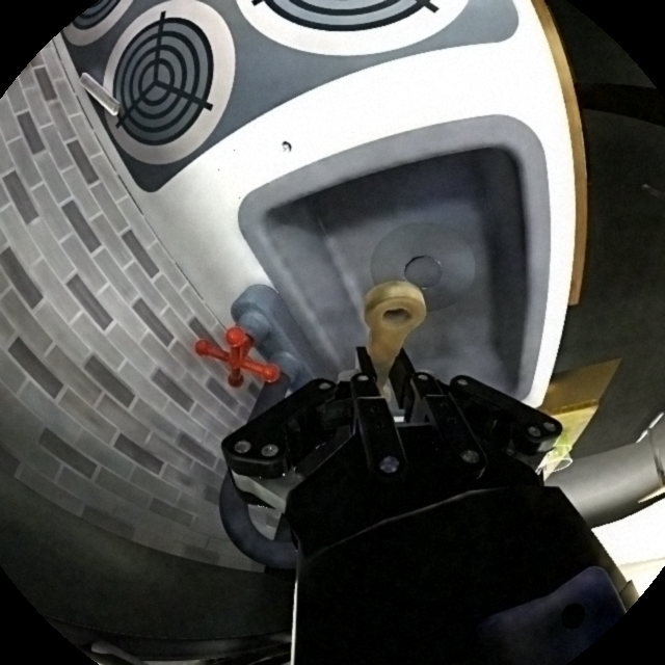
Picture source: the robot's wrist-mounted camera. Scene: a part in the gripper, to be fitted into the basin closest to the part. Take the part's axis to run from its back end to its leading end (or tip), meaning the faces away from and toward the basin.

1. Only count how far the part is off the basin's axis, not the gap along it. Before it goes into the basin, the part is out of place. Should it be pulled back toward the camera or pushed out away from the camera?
Pulled back

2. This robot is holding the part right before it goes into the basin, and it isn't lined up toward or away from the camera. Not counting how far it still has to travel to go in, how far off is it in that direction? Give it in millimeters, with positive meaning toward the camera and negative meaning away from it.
-10.1 mm

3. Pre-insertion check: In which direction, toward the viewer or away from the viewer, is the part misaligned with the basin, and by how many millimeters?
Away from the viewer, 10.1 mm

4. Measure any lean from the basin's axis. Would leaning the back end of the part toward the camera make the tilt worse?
No

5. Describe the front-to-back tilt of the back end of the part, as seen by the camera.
Leaning away from the camera

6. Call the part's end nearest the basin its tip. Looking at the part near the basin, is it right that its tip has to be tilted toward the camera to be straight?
No

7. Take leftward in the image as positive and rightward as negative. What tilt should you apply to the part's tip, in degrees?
-11°

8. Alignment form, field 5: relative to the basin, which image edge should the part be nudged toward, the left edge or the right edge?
Right edge

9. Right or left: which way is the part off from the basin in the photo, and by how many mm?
Left, 29.7 mm

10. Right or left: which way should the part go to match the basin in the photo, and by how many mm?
Right, 29.7 mm
